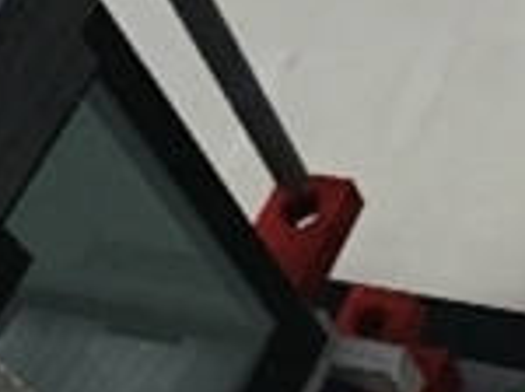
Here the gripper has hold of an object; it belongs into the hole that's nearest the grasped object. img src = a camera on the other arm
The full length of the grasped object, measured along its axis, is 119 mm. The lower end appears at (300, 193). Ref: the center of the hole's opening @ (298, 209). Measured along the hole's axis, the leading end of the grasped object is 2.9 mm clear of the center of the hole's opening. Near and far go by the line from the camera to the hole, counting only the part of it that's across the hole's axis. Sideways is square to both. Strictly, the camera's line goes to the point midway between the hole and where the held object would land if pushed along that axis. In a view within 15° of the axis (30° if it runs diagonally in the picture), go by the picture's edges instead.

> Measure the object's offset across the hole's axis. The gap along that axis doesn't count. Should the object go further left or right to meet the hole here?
left
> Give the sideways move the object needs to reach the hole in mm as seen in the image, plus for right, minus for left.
-2.3 mm
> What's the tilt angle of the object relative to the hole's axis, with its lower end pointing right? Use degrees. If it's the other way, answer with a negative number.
-1.2
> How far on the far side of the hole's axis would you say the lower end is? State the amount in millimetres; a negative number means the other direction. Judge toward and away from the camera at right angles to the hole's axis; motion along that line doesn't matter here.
0.9
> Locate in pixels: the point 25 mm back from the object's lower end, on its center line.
(256, 115)
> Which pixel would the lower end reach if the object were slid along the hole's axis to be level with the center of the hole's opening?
(305, 202)
